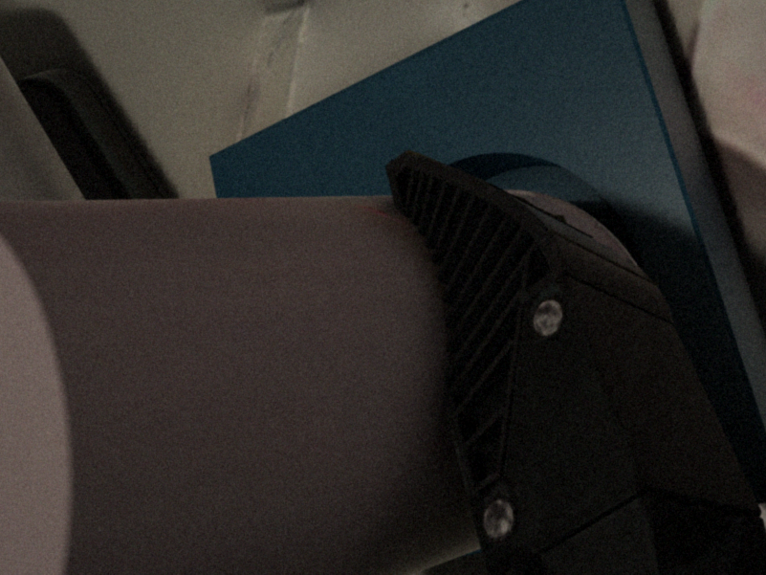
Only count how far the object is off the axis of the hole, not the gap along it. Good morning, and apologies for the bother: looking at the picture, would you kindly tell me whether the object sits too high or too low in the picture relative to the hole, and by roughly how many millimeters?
Too low, by 9.4 mm

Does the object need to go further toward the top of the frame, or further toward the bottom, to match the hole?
Further toward the top

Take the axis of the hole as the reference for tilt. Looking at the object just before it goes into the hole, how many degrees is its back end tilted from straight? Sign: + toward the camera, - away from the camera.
-5°

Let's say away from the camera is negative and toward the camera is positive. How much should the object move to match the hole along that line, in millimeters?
-5.5 mm

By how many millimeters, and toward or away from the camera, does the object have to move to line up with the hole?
5.5 mm away from the camera.
